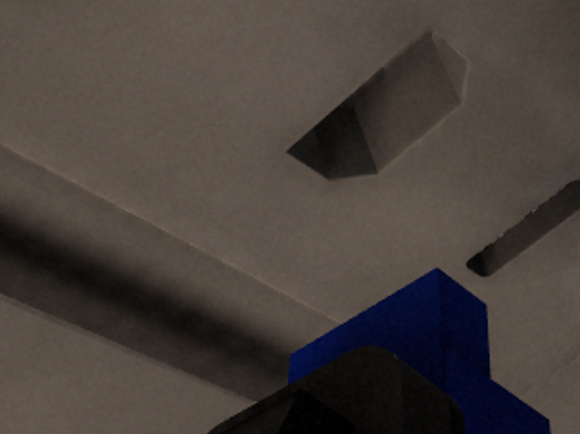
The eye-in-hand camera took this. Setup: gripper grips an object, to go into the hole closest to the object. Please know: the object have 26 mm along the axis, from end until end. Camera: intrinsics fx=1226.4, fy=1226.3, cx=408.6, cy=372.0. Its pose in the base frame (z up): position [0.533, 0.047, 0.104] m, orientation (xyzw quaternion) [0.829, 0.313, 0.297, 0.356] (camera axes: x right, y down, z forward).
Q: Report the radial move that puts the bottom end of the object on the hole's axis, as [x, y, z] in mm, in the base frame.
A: [6.2, 3.9, 0.0]
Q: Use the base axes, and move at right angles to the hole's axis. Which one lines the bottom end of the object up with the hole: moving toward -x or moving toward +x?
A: +x
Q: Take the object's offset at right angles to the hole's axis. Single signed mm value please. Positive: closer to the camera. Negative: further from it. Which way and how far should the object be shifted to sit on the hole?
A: -3.7
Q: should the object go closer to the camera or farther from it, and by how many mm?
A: farther from the camera, 3.7 mm
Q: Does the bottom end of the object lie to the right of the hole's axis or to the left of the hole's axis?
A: left
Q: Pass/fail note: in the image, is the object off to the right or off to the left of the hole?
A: Off to the left
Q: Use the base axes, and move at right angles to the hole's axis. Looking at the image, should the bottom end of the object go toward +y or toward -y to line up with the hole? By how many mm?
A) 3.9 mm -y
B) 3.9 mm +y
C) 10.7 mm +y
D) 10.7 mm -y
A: B
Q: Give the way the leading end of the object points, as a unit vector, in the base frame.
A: [0.18, 0.19, -0.96]
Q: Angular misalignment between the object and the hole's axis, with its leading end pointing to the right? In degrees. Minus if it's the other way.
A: 15
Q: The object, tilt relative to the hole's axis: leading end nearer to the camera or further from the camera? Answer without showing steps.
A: further
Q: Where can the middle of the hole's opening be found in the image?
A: [388, 117]
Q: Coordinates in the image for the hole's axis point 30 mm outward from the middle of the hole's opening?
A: [480, 351]
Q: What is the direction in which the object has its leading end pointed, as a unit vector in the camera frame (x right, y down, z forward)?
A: [0.00, -0.80, 0.60]
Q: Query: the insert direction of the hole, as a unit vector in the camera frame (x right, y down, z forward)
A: [-0.27, -0.78, 0.57]
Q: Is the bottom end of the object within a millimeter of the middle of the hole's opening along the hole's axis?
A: no
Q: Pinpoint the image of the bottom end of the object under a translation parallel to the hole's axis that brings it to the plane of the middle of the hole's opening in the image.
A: [317, 113]
